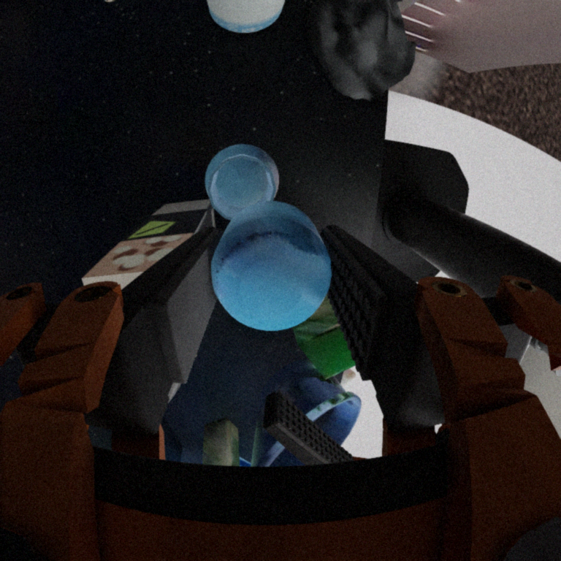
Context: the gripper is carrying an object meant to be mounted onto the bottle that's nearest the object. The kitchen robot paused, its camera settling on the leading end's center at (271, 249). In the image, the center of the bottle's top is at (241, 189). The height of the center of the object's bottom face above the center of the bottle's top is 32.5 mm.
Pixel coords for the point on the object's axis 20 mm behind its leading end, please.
(271, 270)

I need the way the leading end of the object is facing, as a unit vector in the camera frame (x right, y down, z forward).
[-0.03, -0.44, 0.90]

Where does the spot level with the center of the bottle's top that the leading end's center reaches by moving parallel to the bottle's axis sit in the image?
(264, 227)

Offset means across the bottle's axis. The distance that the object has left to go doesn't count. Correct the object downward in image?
No

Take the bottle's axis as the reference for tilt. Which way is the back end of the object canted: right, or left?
It's canted left.

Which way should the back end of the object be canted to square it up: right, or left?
It should be canted right.
